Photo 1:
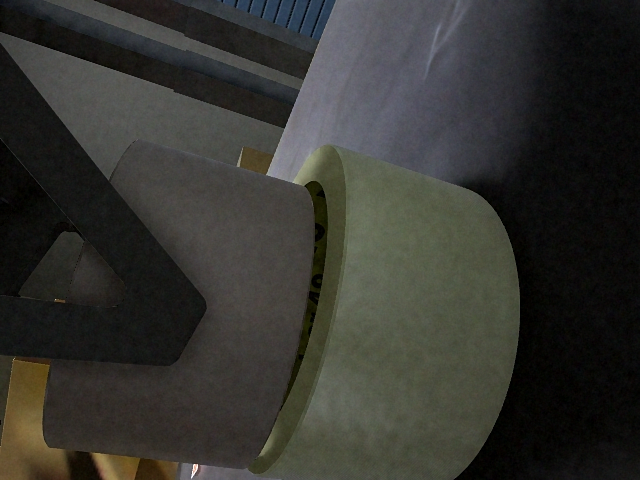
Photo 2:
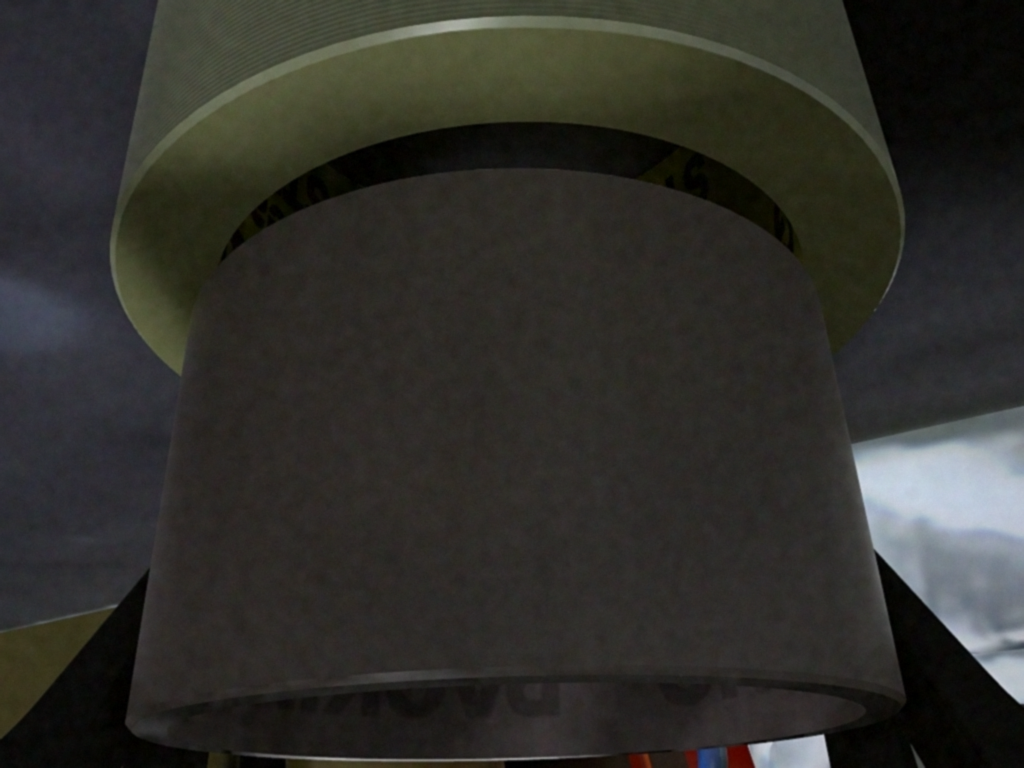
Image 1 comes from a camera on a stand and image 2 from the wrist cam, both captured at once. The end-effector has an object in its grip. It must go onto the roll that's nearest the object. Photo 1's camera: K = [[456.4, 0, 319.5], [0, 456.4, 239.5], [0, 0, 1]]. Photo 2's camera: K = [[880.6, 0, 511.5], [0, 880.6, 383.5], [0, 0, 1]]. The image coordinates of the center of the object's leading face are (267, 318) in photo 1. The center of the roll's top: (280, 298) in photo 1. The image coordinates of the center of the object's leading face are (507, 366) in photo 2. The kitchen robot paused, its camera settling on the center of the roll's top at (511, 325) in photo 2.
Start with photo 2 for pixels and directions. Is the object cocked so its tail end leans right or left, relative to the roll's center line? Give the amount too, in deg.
left, 1°

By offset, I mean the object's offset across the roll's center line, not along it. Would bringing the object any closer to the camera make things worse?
No

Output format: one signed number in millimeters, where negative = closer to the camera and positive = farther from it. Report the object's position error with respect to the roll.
6.7
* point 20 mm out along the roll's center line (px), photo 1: (217, 284)
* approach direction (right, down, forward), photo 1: [0.93, 0.25, 0.28]
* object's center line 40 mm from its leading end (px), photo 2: (515, 661)
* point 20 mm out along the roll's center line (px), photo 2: (517, 463)
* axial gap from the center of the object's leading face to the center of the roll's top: 2.7 mm
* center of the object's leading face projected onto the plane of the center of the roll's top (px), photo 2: (506, 349)
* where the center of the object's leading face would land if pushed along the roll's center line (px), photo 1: (276, 319)
